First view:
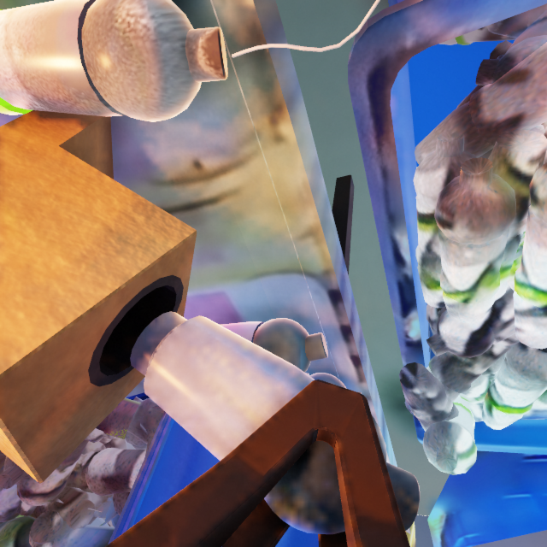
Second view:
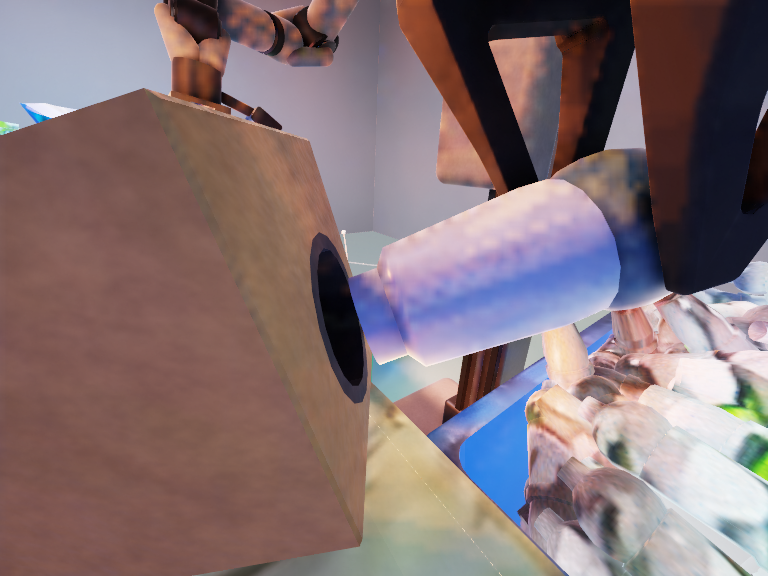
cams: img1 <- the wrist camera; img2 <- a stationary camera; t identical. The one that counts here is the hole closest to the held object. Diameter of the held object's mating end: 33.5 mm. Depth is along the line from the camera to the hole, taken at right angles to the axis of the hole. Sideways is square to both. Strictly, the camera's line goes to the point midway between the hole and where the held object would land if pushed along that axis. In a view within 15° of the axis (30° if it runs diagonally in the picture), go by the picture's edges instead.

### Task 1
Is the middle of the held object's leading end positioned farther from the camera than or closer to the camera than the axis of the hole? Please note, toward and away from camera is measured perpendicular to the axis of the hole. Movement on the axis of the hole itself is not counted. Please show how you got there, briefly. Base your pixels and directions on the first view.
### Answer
The first view: leading end at (156, 340), hole at (141, 330)
The second view: leading end at (364, 320), hole at (343, 315)
Let g be the gap along the axis, d the offset away from the first view's camera, and s the offset downward in the first view
s ≈ 0.0 mm
In the first view it looks 5.9 mm out along the axis: 0.93 g + 0.37 d = 5.9
In the second view it looks 2.4 mm across the axis (down is positive): 0.77 d - 0.64 s = 2.4
Solving: g = 5.1 mm, d = 3.1 mm
Final answer: Farther
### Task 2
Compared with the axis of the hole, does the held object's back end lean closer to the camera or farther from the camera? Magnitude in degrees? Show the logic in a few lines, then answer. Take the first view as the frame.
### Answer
If it were straight, the held object would be seen about 71° from end-on
It's seen about 63° from end-on
Its back end leans 71 - 63 = 8° closer to the camera, so its leading end points farther from the camera
Final answer: 8 deg closer
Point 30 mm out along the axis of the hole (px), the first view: (216, 381)
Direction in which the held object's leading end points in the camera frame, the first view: [-0.84, -0.46, 0.30]
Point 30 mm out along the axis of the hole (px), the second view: (463, 286)
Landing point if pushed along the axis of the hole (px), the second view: (344, 325)
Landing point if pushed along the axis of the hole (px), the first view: (144, 331)
